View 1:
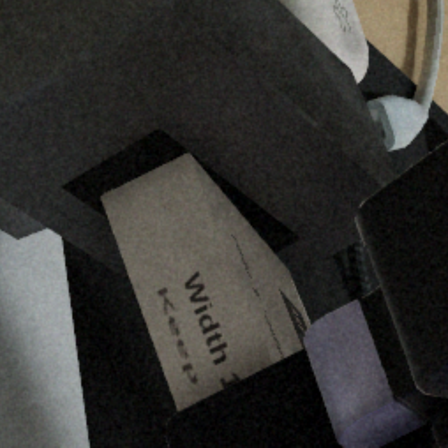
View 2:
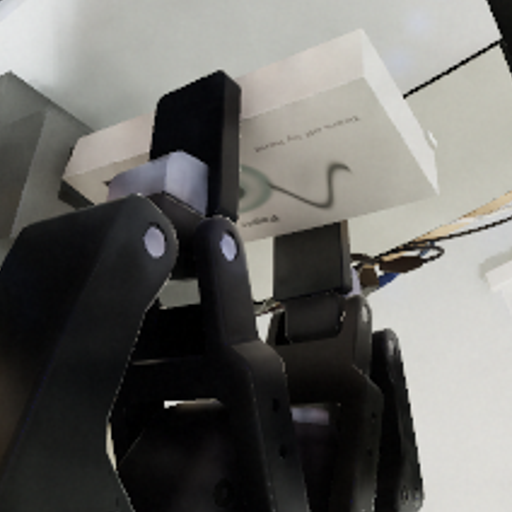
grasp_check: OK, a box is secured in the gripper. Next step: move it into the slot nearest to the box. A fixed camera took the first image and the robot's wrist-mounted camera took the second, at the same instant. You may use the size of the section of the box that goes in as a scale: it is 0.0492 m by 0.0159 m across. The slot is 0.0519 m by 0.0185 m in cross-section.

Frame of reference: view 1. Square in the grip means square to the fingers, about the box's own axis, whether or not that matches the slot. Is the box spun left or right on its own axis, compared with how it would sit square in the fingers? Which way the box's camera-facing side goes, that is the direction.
Right
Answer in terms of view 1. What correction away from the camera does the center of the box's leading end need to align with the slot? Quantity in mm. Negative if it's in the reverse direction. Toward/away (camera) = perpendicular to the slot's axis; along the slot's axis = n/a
-2.8
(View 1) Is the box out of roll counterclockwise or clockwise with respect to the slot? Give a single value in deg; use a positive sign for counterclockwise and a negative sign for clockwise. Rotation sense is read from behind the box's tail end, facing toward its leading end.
-7
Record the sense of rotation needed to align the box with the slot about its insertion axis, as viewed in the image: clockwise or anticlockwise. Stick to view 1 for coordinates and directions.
anticlockwise
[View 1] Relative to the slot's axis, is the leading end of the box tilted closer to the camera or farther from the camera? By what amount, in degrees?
0°
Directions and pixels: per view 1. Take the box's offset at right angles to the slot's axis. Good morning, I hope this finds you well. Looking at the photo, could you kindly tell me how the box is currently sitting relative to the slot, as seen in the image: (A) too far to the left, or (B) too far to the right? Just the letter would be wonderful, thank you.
B
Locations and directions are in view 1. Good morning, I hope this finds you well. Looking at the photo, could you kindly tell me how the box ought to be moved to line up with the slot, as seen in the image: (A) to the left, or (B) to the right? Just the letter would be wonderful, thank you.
A
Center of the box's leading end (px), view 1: [198, 233]
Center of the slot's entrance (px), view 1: [187, 213]
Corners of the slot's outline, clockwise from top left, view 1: [60, 186], [158, 127], [301, 238], [212, 290]
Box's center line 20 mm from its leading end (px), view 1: [237, 335]
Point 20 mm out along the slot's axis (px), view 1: [225, 314]
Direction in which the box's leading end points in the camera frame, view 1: [-0.33, -0.78, 0.53]
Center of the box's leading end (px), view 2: [123, 201]
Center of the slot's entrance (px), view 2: [123, 207]
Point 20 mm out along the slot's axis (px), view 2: [169, 196]
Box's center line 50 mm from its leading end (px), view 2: [255, 166]
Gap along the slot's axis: 2.7 mm
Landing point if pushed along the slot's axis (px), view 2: [117, 203]
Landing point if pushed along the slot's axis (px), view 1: [193, 220]
